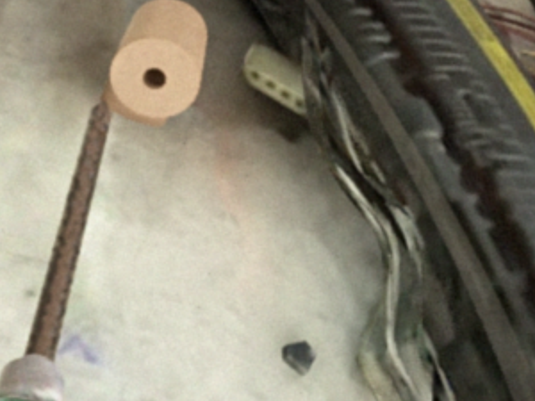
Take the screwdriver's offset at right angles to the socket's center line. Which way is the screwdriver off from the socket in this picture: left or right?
left
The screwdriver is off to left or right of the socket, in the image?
Left
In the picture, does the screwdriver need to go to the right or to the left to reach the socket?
It needs to go to the right.
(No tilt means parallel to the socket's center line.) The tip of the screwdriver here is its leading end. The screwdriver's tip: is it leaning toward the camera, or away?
toward
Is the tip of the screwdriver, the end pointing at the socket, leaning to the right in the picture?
No
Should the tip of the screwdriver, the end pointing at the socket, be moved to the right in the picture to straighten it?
Yes
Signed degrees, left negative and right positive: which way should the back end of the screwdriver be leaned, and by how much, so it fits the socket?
-4°
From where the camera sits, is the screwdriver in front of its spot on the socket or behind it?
behind
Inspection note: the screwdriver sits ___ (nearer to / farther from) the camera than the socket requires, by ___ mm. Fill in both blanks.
Farther from, 3.4 mm
